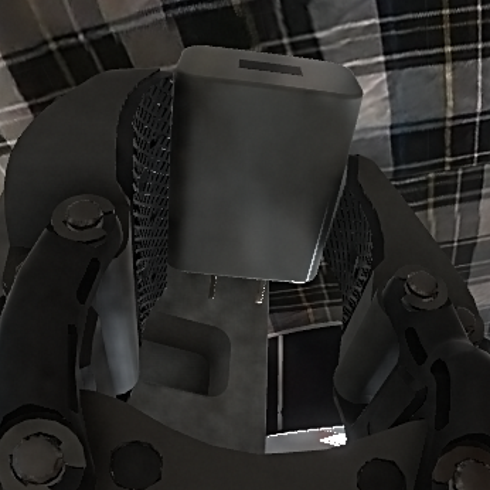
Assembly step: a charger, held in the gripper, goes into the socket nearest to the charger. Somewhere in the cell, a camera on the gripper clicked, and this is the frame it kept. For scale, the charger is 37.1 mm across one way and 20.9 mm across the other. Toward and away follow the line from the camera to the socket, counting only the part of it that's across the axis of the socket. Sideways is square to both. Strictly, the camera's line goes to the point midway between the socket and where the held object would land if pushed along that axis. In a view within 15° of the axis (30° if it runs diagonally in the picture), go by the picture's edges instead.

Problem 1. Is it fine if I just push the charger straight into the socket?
No. Swing the charger's tail end 18° right and 5° closer to the camera, pivoting on its leading end. Move the charger 0.008 m left and 0.017 m closer to the camera. Then guide it straight in.

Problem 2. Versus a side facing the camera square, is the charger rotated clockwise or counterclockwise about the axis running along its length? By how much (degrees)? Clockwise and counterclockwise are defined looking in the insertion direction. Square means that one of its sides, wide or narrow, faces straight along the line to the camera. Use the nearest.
counterclockwise, 5°

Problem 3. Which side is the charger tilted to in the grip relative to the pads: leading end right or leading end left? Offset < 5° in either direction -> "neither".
neither
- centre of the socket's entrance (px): (163, 348)
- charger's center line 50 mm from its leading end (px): (260, 127)
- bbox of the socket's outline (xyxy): [86, 295, 232, 400]
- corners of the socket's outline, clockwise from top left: (103, 295), (232, 330), (227, 400), (86, 366)
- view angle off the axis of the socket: 29°
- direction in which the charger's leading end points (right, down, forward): [-0.13, 0.84, 0.52]
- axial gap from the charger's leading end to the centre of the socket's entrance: 0.016 m
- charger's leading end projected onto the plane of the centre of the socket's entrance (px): (215, 323)
